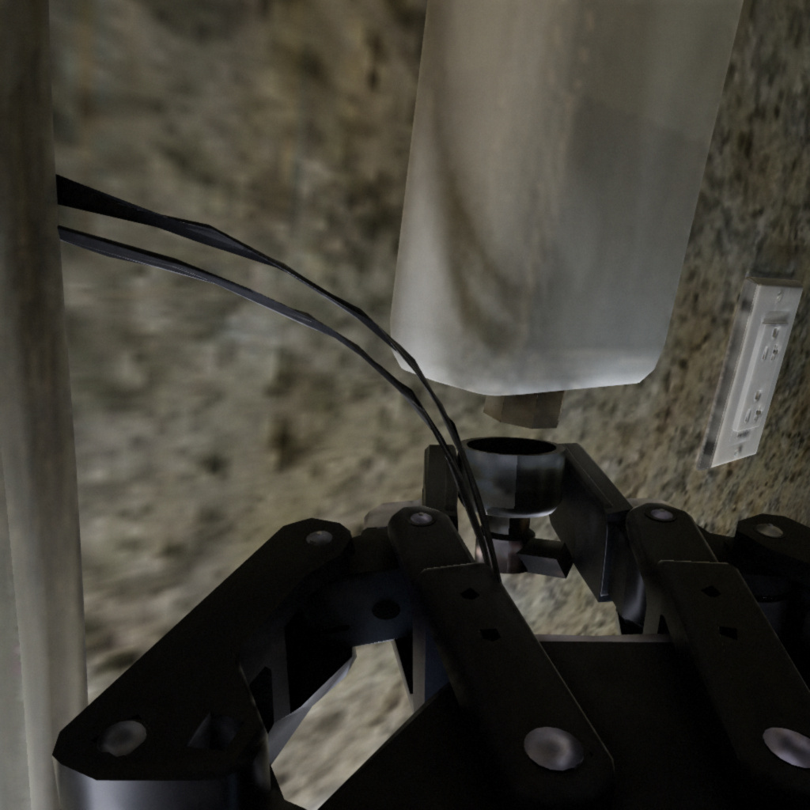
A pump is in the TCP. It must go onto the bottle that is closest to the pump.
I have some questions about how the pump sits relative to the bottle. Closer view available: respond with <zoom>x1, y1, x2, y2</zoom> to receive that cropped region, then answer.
<zoom>380, 390, 630, 640</zoom>
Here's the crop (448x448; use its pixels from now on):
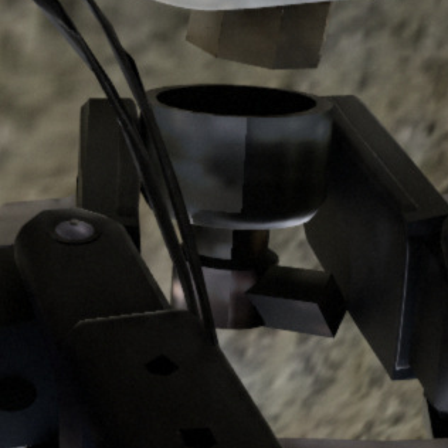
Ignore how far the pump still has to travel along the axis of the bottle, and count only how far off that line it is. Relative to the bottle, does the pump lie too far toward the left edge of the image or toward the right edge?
It lies too far toward the left edge.
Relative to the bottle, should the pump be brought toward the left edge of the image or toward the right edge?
It should be brought toward the right edge.
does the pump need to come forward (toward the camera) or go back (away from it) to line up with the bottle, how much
back, 11.6 mm
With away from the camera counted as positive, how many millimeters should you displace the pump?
11.6 mm
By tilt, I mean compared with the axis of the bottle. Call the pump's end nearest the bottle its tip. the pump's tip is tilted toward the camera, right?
no
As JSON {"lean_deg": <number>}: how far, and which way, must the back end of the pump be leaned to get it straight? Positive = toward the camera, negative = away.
{"lean_deg": -5}
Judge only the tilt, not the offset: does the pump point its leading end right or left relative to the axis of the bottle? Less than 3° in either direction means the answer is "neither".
left
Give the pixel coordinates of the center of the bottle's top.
(254, 47)
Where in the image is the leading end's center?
(235, 95)
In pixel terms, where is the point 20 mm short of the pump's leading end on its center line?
(226, 238)
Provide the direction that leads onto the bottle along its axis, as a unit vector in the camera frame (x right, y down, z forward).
[0.13, -0.95, -0.27]
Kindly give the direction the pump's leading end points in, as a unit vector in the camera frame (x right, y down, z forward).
[0.04, -0.99, -0.16]
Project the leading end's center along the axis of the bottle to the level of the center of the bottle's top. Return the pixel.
(240, 68)
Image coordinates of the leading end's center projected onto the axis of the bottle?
(249, 73)
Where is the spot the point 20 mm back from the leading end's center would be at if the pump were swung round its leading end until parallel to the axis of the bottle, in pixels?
(210, 231)
